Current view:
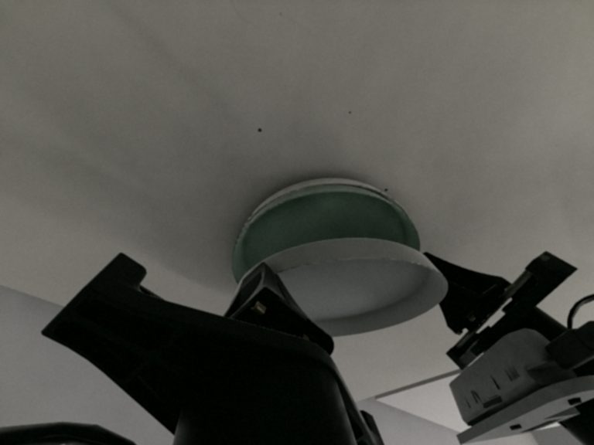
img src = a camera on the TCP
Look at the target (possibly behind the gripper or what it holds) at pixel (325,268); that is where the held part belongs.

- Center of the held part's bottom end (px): [332, 287]
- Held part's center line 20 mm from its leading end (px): [335, 308]
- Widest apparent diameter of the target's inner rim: 185 px
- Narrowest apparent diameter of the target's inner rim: 122 px
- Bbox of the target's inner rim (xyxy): [233, 191, 417, 316]
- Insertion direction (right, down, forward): [-0.06, -0.64, 0.77]
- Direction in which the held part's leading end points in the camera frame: [-0.06, -0.78, 0.62]
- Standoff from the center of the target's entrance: 22.0 mm
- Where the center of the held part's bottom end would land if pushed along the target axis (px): [328, 269]
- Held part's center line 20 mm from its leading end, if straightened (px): [336, 306]

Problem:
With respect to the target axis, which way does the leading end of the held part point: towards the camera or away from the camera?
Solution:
Towards

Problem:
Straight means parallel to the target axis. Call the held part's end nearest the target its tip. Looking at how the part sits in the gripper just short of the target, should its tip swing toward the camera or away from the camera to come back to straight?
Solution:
Its tip should swing 12° away from the camera.

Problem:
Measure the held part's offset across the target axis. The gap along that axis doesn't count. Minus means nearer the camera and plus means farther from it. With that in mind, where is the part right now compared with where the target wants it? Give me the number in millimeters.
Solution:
+3.1 mm

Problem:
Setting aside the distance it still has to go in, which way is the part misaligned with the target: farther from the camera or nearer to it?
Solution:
Farther
